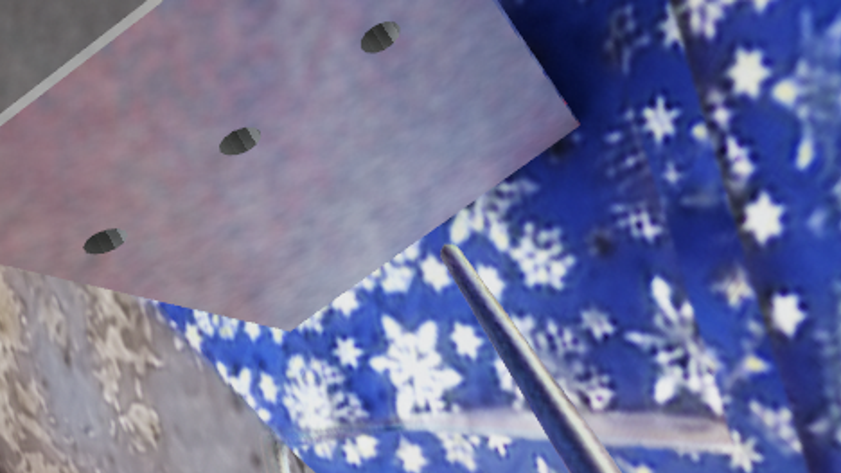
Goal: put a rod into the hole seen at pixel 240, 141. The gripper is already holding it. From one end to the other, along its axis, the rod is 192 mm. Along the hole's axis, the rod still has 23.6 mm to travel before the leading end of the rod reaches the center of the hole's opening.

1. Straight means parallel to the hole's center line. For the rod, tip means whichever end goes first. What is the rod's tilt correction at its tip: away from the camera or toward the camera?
The tip needs 6° toward the camera.
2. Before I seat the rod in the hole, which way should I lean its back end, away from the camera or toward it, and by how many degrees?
Away from the camera, by 6 degrees.
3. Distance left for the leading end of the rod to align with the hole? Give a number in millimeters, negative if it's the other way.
14.2
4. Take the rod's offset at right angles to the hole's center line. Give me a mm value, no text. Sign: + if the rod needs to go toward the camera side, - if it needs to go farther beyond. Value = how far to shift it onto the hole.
0.8
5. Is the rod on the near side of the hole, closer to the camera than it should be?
No
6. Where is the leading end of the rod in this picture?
[444, 244]
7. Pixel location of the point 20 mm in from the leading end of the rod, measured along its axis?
[531, 376]
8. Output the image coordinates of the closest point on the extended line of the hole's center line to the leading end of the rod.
[337, 302]
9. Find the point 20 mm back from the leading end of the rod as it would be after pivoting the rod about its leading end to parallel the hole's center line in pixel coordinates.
[531, 382]
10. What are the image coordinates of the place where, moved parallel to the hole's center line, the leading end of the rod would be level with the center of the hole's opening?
[346, 89]
